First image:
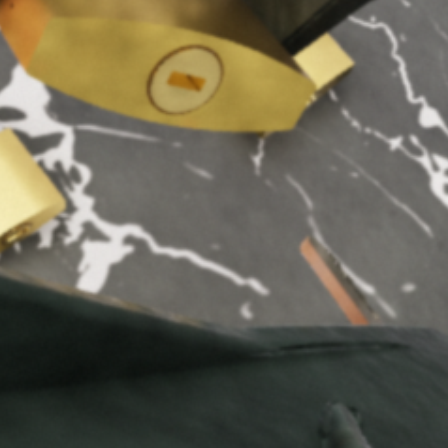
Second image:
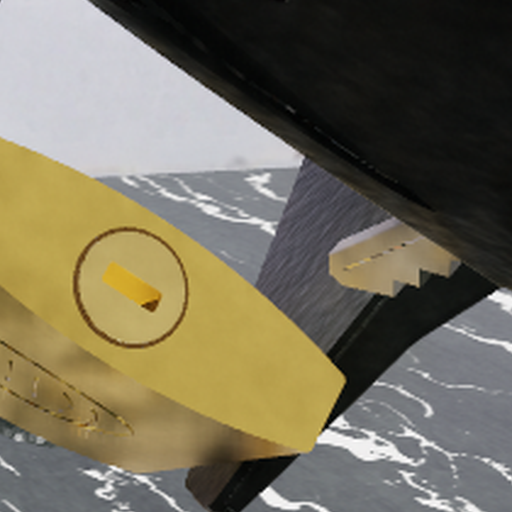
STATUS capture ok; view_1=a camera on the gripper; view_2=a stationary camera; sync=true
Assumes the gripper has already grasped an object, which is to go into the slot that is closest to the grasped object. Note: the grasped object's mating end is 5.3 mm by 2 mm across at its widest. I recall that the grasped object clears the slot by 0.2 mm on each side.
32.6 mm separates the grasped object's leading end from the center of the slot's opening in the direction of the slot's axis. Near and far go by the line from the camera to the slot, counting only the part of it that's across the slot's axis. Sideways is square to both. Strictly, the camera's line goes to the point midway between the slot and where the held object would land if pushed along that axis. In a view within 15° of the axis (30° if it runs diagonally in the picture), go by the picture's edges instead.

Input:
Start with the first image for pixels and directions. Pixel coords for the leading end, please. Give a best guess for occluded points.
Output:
[307, 241]
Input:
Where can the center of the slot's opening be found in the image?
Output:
[186, 81]
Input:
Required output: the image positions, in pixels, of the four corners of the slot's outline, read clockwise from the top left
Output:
[172, 70], [207, 78], [200, 91], [164, 84]
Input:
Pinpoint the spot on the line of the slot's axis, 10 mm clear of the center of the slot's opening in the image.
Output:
[216, 121]
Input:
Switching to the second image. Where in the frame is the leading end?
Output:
[340, 270]
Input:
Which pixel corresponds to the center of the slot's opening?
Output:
[132, 287]
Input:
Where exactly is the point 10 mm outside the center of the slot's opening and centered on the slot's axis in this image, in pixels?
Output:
[179, 269]
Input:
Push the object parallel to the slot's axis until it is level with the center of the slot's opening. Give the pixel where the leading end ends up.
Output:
[152, 328]
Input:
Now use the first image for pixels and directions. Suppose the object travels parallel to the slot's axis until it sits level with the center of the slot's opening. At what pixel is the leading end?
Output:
[199, 99]
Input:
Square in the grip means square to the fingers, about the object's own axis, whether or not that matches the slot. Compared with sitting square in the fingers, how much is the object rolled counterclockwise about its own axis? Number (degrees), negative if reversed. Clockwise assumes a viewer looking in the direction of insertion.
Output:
-10
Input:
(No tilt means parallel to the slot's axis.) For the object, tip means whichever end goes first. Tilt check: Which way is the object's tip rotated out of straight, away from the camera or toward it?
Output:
The tip is rotated 2° away from the camera.
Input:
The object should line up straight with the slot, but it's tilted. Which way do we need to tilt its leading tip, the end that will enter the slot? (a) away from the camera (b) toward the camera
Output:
b
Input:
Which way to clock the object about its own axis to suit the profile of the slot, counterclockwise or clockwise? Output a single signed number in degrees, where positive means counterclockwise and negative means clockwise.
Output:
11
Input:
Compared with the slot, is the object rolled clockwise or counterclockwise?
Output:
Clockwise
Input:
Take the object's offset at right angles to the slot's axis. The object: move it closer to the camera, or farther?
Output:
Closer
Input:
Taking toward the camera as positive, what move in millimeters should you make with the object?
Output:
4.5 mm
